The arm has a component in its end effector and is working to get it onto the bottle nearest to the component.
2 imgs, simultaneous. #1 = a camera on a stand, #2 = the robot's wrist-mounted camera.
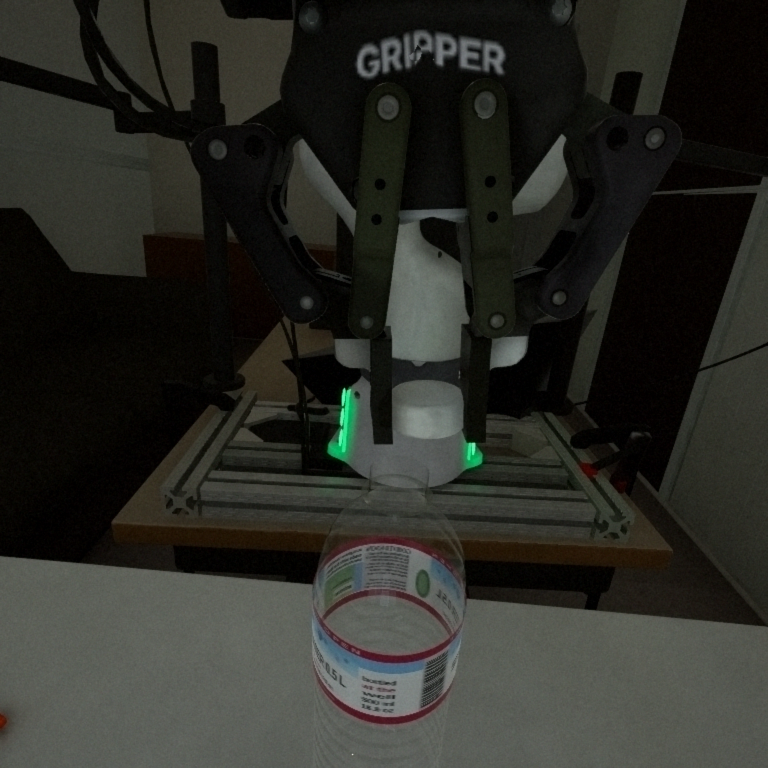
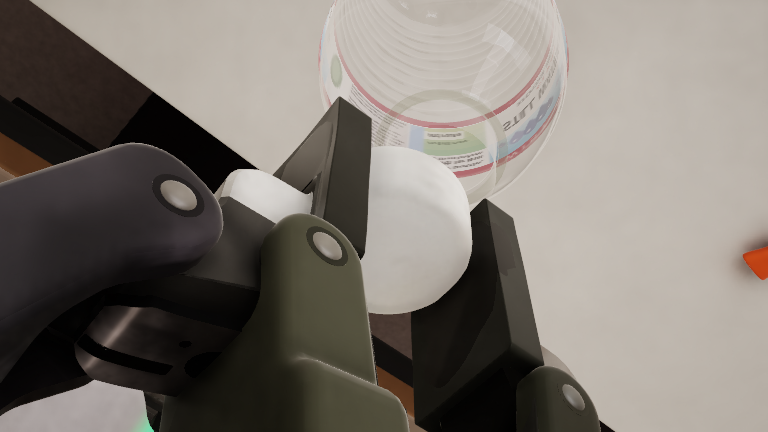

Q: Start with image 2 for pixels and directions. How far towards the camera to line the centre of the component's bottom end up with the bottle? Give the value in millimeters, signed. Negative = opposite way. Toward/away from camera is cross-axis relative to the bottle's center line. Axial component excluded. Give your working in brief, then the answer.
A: Image 2: leading end at [387, 215], bottle at [438, 176]
Image 1: leading end at [426, 421], bottle at [399, 470]
Let g be the gap along the axis, d the offset away from image 2's camera, and s the offset to the right in image 2
s ≈ -8.5 mm
In image 2 it looks 7.4 mm out along the axis: 0.48 g + 0.87 d + 0.05 s = 7.4
In image 1 it looks 18.6 mm out along the axis: 0.86 g + 0.4 d - 0.31 s = 18.6
Solving: g = 19.3 mm, d = -1.7 mm
Answer: -1.7
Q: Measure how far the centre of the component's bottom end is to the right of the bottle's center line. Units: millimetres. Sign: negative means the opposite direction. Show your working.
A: Leading end at [387, 215], bottle at [438, 176]
Gap along the axis ≈ 19.4 mm
Pushed straight on, it lands at [396, 163]
Its miss has a component of 43.4 px to the left
Scale that way ≈ 5.09 px/mm
Offset = 43.4 / 5.09 = 8.5 mm
Answer: -8.5
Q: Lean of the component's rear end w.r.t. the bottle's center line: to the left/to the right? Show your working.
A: Leading end at [387, 215]
10 mm back along its center line: [387, 249]
If it were straight, that would be at [382, 247]
The difference has a component of 5.5 px to the right
At about 6.07 px/mm, that's 5.5 / 6.07 = 0.9 mm
Its rear end leans asin(0.9 / 10) = 5° that way, so its leading end points to the left
Answer: Right
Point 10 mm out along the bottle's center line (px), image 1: [402, 446]
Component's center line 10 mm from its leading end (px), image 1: [426, 396]
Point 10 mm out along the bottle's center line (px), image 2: [437, 202]
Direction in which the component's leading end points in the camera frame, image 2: [0.01, -0.56, 0.83]
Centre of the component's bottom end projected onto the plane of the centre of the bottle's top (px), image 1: [420, 467]
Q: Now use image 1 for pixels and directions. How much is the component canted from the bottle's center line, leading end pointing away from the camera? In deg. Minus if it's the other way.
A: 2
